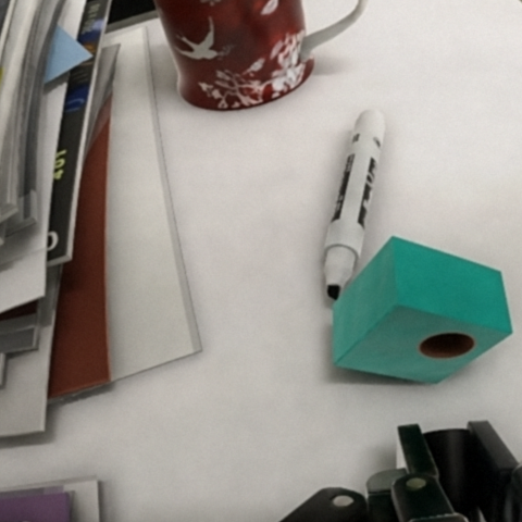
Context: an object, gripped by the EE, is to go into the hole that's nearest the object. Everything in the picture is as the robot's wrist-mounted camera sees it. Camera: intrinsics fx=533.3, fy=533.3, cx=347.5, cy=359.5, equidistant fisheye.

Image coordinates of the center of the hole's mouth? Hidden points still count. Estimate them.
(446, 346)

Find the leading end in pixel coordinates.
(445, 431)

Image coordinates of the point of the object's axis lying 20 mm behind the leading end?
(450, 493)

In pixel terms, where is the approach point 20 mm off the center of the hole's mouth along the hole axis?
(453, 401)

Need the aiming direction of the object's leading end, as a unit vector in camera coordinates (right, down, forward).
[-0.06, -0.96, 0.26]

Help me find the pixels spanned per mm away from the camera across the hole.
1.3

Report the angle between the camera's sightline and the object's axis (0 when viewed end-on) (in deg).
83°

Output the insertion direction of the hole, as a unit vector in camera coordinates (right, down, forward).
[-0.02, -0.90, 0.44]

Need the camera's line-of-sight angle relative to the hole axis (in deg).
63°

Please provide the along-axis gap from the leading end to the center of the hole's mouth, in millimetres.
29 mm

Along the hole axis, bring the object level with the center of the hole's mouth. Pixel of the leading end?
(437, 352)

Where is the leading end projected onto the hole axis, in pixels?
(455, 426)

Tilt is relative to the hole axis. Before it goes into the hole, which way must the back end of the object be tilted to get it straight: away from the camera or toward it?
The back end must be tilted 11° toward the camera.

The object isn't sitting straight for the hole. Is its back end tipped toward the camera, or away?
Away

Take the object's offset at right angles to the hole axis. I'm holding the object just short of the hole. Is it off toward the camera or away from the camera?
It's off away from the camera.
